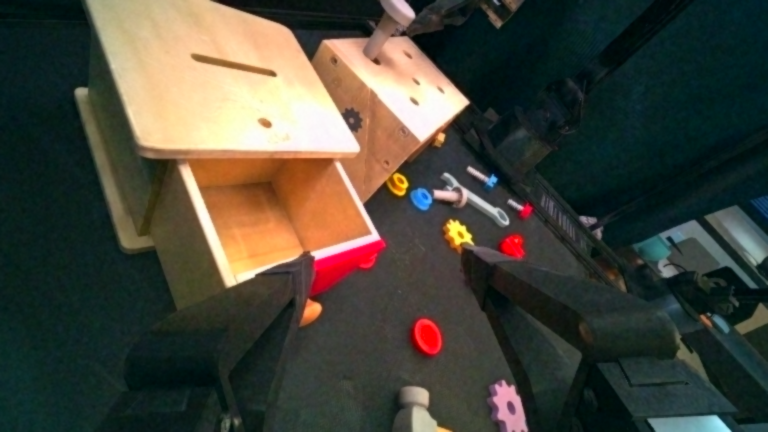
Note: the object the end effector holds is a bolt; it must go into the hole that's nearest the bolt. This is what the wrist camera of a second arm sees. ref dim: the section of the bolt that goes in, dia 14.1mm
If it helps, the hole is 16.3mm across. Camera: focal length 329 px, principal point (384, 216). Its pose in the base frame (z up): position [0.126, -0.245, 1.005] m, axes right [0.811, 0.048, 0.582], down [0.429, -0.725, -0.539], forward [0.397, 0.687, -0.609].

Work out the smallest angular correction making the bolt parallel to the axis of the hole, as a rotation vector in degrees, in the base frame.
[-1, 0, 0]
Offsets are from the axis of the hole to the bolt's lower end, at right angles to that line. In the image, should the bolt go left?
No
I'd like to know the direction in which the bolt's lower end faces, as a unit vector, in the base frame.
[0.01, 0.02, -1.00]
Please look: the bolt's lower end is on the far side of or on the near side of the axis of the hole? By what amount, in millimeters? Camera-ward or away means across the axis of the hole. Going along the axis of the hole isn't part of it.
Can't tell exactly from this view: somewhere between 7.0 mm to the near side and 5.0 mm to the far side. I'd look again from closer, or from another side.
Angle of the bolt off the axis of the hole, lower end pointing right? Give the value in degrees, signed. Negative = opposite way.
0
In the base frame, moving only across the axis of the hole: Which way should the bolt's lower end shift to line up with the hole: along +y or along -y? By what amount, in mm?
Unclear from this view: probably between 4.0 mm -y and 7.0 mm +y. I'd look again from closer, or from another side.
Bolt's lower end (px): (368, 55)
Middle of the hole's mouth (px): (374, 59)
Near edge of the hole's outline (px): (372, 61)
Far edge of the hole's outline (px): (375, 57)
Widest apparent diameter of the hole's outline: 17 px
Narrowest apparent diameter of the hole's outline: 6 px
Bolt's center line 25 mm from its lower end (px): (382, 33)
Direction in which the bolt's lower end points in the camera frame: [-0.58, 0.53, 0.62]
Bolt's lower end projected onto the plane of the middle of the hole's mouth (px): (367, 55)
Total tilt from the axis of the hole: 1°
